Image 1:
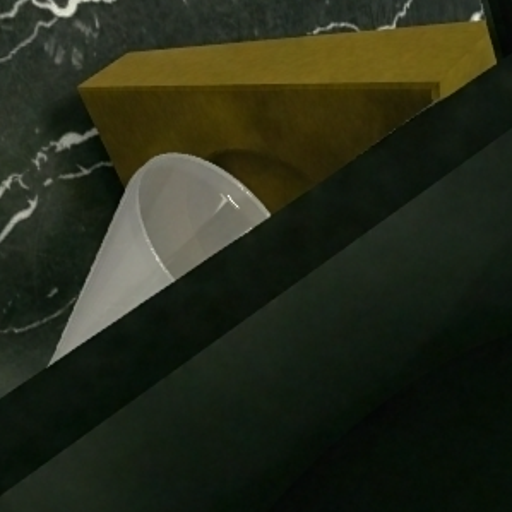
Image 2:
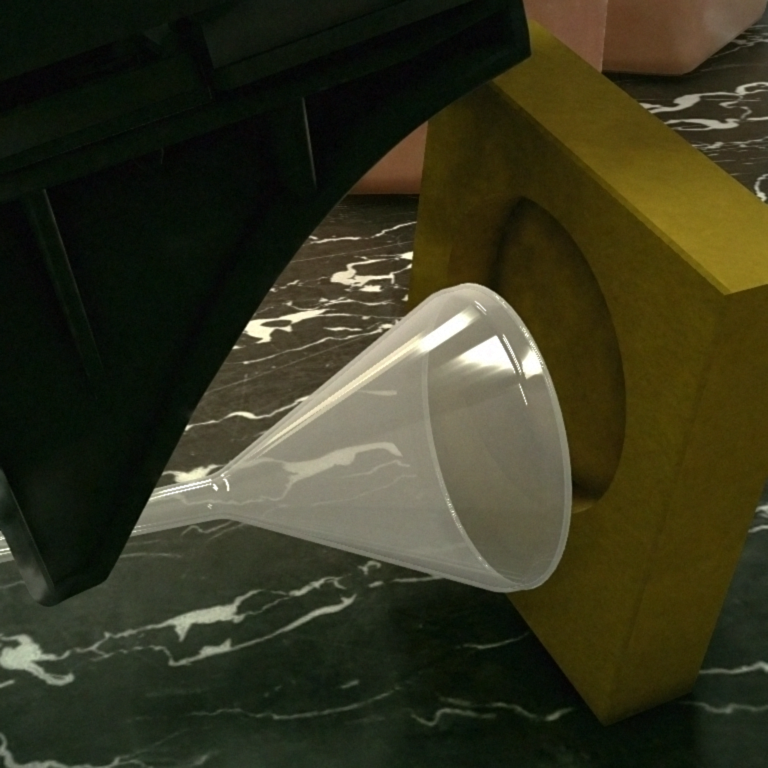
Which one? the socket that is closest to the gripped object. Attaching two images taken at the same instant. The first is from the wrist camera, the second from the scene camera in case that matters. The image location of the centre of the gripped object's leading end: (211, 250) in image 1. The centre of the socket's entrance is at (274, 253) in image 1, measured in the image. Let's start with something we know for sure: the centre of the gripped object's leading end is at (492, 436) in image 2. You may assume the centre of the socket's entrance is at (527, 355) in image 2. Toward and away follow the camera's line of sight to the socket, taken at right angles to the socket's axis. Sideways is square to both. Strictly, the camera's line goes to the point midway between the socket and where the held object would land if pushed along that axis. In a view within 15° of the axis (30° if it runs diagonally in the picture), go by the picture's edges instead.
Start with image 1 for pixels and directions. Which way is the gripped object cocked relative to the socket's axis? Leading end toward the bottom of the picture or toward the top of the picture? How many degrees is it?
2.3 deg down
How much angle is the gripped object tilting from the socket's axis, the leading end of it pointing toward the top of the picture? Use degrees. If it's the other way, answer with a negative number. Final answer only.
-2.3
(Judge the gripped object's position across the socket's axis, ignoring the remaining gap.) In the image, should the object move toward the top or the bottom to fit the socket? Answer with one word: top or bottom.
bottom
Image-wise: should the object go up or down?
Down
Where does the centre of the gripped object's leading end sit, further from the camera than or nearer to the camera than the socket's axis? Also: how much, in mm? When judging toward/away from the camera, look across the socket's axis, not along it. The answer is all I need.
13.8 mm further
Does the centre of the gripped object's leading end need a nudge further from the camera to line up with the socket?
no
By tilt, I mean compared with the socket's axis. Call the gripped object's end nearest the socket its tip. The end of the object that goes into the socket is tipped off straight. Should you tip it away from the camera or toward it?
toward
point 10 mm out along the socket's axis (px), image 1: (250, 277)
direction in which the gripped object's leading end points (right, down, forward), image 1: [0.69, -0.59, 0.42]
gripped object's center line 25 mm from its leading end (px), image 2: (374, 462)
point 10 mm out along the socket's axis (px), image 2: (481, 367)
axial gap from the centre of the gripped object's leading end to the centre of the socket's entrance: 5.0 mm
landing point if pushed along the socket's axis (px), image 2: (514, 430)
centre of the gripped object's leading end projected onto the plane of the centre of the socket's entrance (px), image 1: (223, 239)
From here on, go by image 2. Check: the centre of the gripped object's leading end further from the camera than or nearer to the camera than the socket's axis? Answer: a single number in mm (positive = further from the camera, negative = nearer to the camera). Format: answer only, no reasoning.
+13.1
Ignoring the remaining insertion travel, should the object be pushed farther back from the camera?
No.
